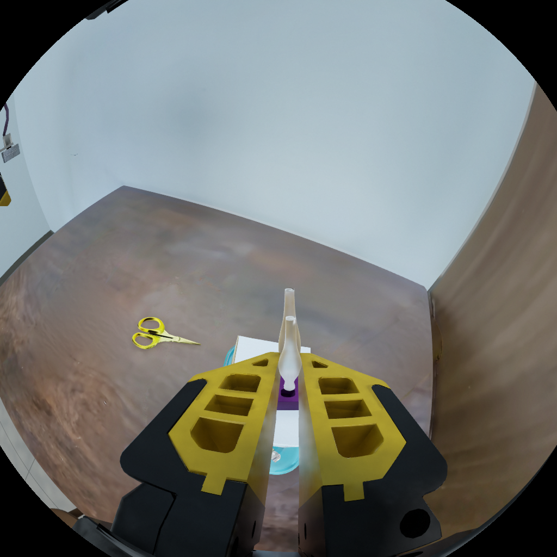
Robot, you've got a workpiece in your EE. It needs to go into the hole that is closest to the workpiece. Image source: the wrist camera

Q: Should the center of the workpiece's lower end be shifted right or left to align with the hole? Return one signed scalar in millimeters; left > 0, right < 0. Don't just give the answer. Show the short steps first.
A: Bottom at (289,388), hole at (288,392)
Gap along the axis ≈ 17.2 mm
Pushed straight in, it lands at (284,395)
Its miss has a component of 3.7 px left
Scale that way ≈ 1.53 px/mm
Offset = 3.7 / 1.53 = 2.4 mm
Answer: -2.4

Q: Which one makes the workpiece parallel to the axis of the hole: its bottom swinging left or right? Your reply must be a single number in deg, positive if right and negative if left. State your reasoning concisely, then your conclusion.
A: Bottom at (289,388)
50 mm back along its center line: (289,358)
If it were straight, that would be at (313,356)
The difference has a component of 23.8 px left
At about 2.55 px/mm, that's 23.8 / 2.55 = 9.3 mm
Its upper end leans asin(9.3 / 50) = 11° that way, so its bottom points right
Answer: -11

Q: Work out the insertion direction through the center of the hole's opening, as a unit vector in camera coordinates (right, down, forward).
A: [-0.15, 0.67, 0.73]

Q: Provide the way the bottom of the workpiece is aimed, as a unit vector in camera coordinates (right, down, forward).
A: [0.04, 0.67, 0.74]

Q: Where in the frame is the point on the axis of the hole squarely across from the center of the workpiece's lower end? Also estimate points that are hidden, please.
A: (293,386)
